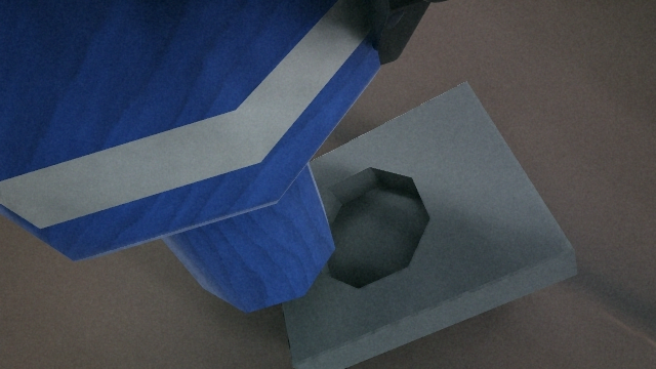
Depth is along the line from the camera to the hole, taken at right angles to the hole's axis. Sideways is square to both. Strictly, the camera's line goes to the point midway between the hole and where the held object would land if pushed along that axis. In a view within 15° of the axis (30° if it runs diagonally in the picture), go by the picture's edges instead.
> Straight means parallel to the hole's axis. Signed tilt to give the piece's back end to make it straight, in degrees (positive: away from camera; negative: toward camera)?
+4°

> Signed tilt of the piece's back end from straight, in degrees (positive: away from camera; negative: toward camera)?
-4°

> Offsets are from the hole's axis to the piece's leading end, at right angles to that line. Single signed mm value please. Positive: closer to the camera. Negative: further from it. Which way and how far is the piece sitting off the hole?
-5.6

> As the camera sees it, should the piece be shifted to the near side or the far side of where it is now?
the near side

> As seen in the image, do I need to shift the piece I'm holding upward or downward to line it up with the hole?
upward

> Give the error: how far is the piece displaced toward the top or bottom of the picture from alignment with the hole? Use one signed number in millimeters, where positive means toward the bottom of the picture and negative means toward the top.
+22.1 mm

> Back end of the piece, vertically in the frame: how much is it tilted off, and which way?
15°, up

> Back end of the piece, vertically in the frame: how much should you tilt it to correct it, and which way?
15°, down

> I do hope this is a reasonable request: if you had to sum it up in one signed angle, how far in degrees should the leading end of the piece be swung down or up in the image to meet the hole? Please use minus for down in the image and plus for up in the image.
+15°
